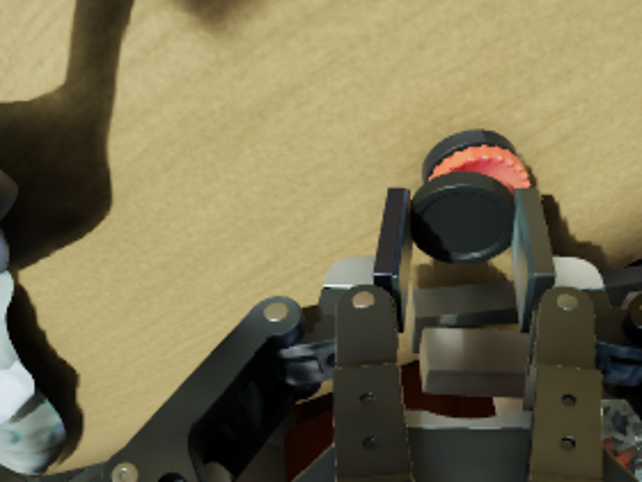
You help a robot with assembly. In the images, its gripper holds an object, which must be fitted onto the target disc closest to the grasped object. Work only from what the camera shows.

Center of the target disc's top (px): [480, 198]
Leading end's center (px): [463, 212]
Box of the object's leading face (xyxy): [409, 170, 517, 249]
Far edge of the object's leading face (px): [474, 248]
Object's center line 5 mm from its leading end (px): [463, 224]
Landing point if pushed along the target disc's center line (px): [459, 199]
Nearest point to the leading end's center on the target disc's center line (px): [484, 211]

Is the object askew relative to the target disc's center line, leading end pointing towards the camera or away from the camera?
Away

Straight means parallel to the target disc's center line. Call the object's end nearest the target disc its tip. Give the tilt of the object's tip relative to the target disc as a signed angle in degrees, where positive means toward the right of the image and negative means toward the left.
+10.3°

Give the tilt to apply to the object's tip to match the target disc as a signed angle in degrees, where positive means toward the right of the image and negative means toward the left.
-10.3°

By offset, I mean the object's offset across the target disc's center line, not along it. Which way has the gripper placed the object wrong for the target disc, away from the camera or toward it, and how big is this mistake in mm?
Toward the camera, 2.1 mm.

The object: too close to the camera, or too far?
Too close
